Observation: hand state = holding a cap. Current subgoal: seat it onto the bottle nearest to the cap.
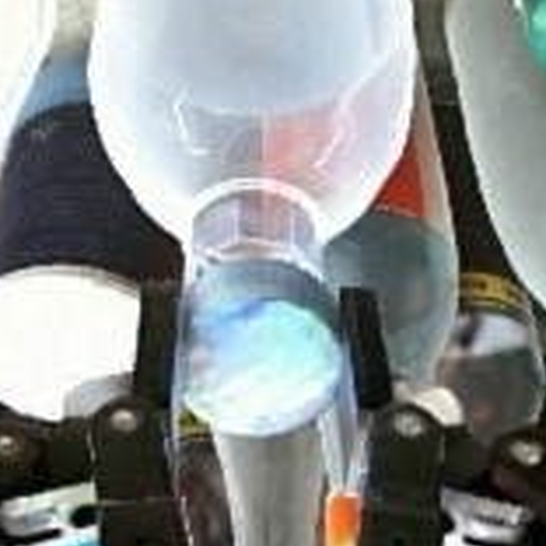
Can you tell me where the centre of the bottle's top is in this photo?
(252, 285)
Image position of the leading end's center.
(257, 328)
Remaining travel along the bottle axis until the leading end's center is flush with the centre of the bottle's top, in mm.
6 mm
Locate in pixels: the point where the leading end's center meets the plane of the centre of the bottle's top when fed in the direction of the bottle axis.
(257, 305)
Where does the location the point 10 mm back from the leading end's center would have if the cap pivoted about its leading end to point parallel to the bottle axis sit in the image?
(257, 368)
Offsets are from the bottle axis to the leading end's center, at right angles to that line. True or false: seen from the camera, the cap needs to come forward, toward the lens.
True
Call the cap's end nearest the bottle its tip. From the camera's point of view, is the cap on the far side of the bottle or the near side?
The far side
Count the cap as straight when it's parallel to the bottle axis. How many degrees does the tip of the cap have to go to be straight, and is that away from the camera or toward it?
15°, toward the camera
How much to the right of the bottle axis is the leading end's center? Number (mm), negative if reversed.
1
